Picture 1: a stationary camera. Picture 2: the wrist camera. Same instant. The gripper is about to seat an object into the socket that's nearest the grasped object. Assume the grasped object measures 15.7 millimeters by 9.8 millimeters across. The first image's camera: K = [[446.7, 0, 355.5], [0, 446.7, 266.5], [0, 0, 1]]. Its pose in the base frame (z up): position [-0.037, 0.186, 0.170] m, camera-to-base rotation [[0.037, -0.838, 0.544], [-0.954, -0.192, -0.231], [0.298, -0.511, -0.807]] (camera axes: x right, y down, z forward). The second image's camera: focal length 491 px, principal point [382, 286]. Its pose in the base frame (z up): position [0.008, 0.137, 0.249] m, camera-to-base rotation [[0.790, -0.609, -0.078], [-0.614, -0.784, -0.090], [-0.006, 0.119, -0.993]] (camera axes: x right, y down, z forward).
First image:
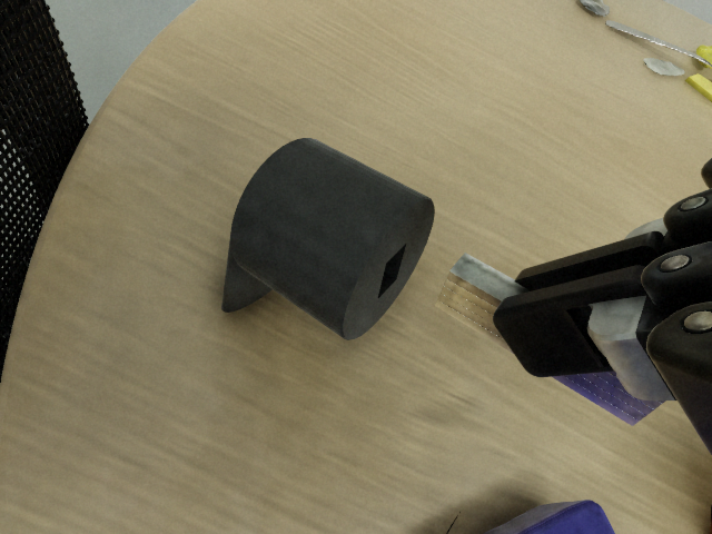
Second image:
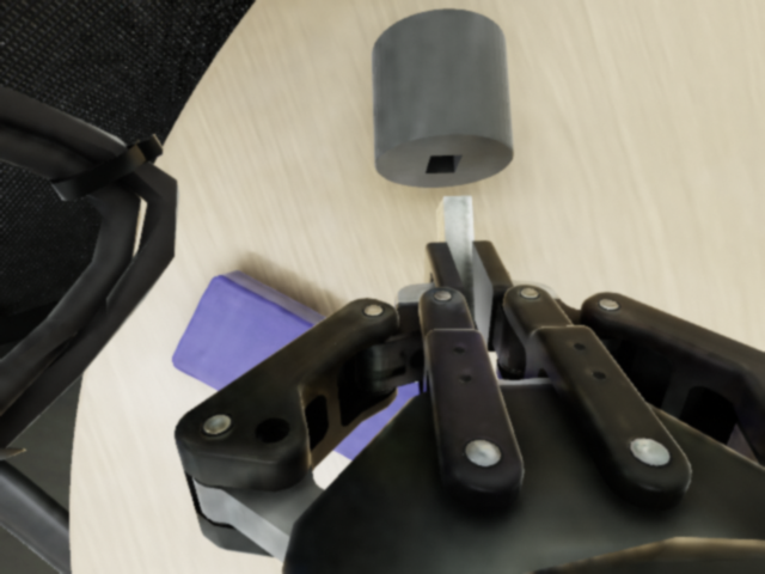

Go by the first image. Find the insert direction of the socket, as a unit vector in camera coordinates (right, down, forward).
[-0.80, -0.49, 0.34]
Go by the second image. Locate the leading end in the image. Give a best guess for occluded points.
[453, 202]
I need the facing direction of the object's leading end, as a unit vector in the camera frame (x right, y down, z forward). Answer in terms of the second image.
[-0.02, -0.99, 0.15]
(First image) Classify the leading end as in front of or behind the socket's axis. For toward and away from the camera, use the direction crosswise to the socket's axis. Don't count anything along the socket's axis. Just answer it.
in front
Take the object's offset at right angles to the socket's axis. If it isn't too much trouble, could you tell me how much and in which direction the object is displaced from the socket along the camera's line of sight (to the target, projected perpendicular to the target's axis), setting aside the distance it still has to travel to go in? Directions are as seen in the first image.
5.0 mm toward the camera
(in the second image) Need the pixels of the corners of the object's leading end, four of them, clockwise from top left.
[443, 195], [471, 194], [462, 208], [436, 209]
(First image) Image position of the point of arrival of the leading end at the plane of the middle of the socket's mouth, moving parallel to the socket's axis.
[399, 250]
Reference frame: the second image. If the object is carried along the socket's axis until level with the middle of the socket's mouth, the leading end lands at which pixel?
[450, 155]
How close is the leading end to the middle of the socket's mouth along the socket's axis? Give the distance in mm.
17.5 mm
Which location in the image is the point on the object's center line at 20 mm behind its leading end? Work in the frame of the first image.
[511, 315]
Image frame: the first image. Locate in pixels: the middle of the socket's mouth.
[391, 271]
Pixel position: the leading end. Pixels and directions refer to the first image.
[448, 279]
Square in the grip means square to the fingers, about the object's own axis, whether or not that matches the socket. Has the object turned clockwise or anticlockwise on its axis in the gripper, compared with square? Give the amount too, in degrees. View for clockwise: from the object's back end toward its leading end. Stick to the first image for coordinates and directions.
clockwise, 2 degrees
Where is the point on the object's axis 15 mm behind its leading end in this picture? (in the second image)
[455, 243]
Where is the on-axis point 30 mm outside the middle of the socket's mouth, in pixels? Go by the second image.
[446, 241]
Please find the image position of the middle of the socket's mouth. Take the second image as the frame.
[443, 164]
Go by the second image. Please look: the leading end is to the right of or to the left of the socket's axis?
right
